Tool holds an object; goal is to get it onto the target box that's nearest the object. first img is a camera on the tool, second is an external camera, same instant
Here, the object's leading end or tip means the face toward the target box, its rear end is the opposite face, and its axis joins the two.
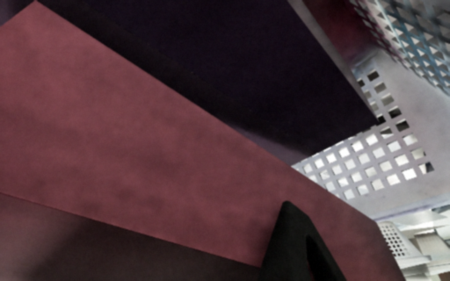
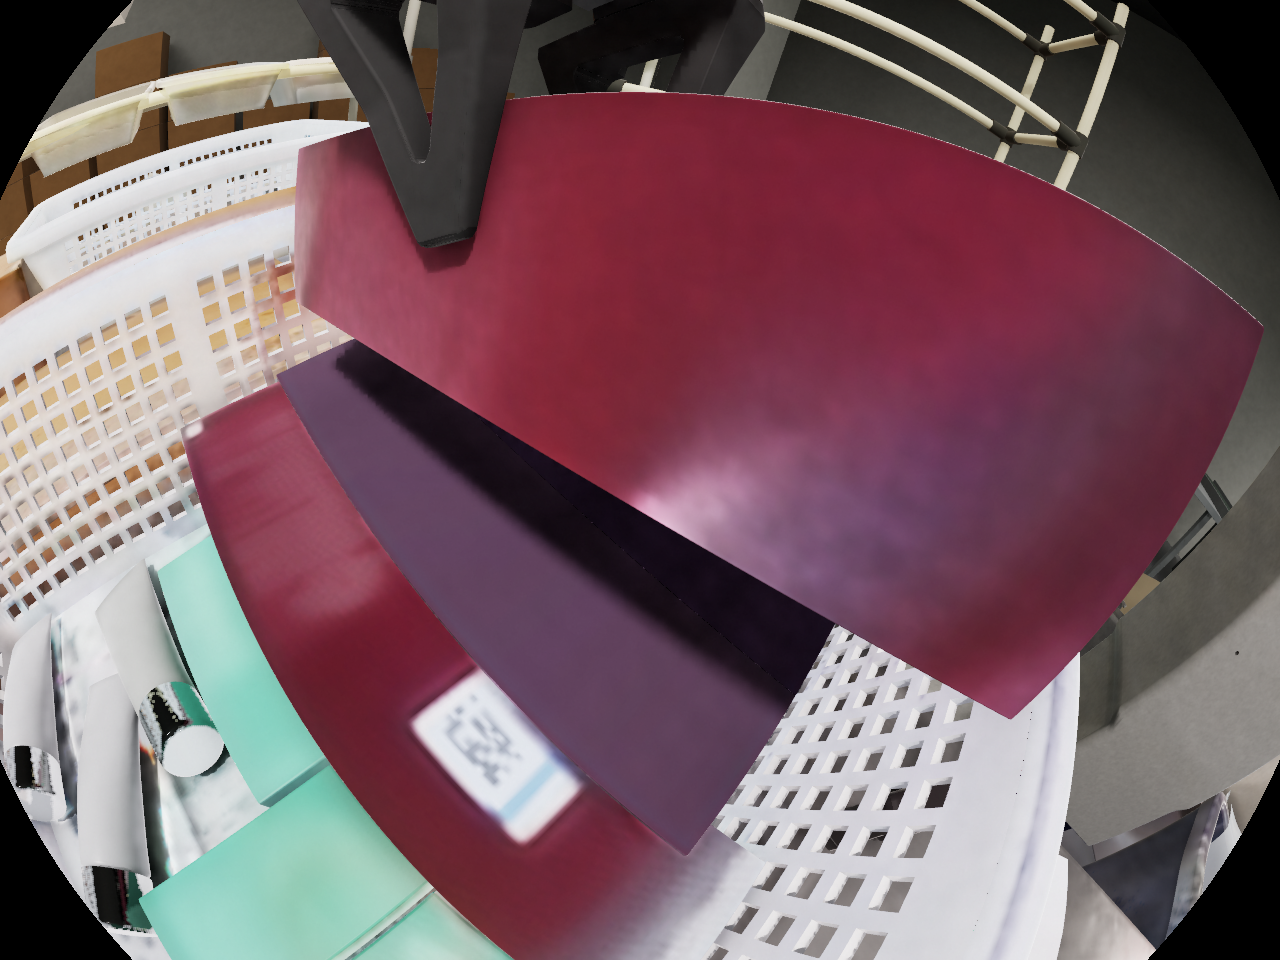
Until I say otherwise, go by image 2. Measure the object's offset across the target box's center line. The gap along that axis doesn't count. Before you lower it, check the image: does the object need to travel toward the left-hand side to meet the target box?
Yes

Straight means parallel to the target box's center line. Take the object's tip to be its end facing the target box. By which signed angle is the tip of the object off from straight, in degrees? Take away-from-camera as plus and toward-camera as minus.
-12°

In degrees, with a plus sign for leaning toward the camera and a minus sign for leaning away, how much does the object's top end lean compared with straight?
-12°

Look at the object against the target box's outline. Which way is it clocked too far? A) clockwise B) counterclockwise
B

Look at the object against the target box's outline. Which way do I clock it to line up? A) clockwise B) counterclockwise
A

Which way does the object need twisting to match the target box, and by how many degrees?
Clockwise, 2°
